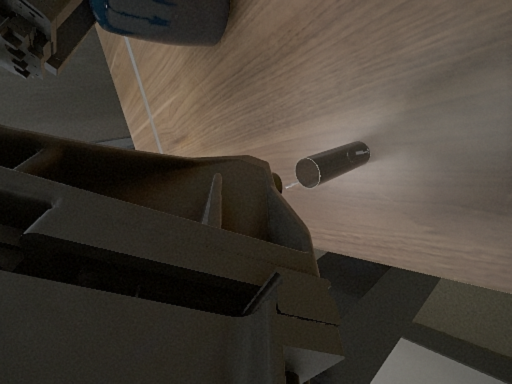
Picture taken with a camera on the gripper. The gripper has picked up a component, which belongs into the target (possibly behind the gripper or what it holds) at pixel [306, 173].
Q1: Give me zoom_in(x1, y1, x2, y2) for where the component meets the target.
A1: zoom_in(240, 140, 350, 250)
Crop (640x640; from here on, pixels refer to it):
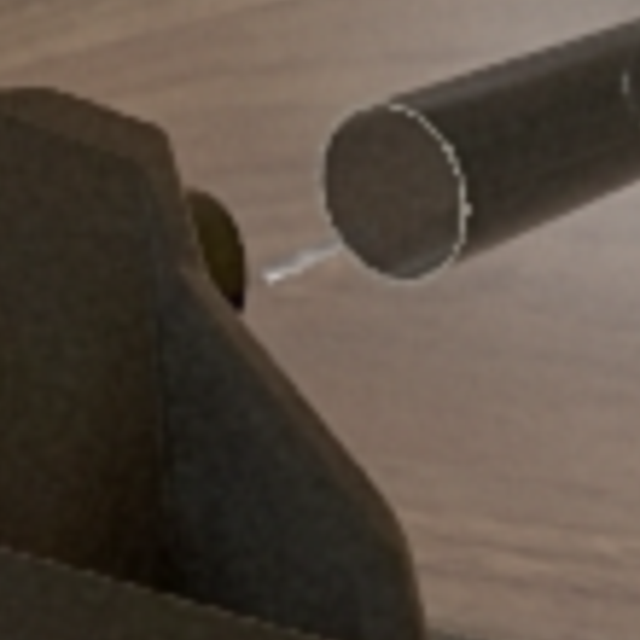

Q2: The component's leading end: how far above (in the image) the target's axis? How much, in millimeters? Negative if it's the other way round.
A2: -0.3

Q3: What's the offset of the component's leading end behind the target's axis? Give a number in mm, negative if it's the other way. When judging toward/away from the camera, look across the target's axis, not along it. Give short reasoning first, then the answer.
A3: Leading end at (191, 273), target at (388, 194)
Gap along the axis ≈ 25.8 mm
Pushed straight in, it lands at (375, 202)
Its miss has a component of 14.1 px away from the viewer
Scale that way ≈ 7.4 px/mm
Offset = 14.1 / 7.4 = 1.9 mm
So: 1.9

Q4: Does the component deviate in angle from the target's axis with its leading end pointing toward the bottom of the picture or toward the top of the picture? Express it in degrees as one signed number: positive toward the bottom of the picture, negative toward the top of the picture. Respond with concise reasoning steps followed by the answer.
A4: Leading end at (191, 273)
10 mm back along its center line: (103, 277)
If it were straight, that would be at (107, 305)
The difference has a component of 27.6 px toward the top of the picture
At about 11.48 px/mm, that's 27.6 / 11.48 = 2.4 mm
Its rear end leans asin(2.4 / 10) = 14° that way, so its leading end points toward the bottom of the picture
So: 14

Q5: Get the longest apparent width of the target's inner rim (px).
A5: 178 px

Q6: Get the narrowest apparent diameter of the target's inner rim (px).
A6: 133 px

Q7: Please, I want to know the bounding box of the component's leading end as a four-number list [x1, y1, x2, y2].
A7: [137, 186, 250, 360]

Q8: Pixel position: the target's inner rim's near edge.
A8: (454, 169)

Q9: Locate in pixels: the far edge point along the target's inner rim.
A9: (328, 217)

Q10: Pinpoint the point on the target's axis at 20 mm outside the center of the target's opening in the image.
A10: (247, 248)

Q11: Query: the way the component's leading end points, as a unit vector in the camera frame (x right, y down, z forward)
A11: [0.80, -0.05, 0.59]

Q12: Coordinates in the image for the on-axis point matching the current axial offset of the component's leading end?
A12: (202, 266)
